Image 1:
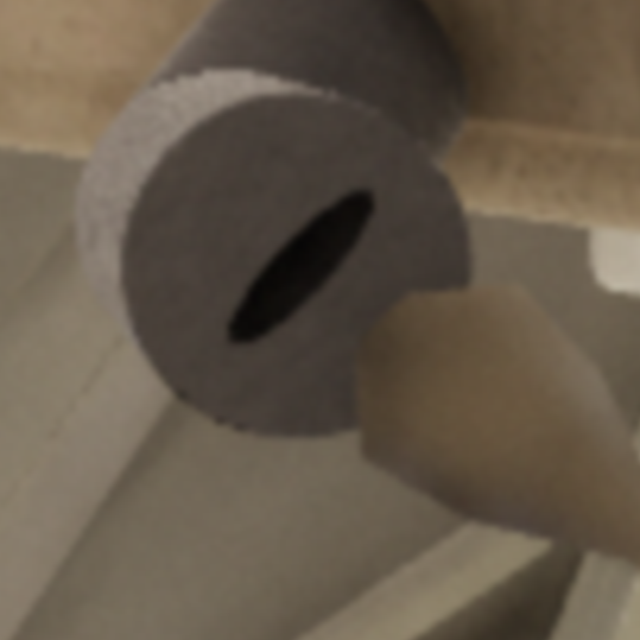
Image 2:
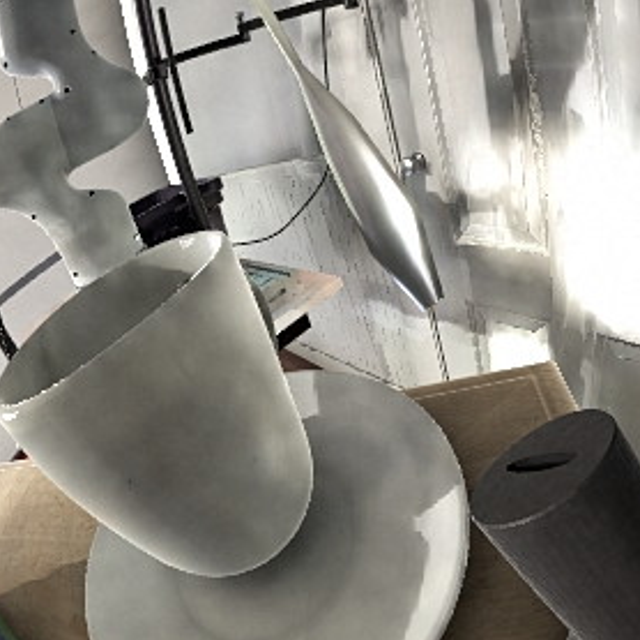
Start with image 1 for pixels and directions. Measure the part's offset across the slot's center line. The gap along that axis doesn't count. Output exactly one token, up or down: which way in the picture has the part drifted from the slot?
down
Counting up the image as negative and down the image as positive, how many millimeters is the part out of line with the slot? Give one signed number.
+1.2 mm
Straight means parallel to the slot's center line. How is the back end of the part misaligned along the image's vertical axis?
Tilted down
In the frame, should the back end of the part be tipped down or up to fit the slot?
up
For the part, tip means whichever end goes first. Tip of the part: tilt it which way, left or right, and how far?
5° to the right
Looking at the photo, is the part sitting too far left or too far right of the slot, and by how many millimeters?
Too far right, 1.2 mm
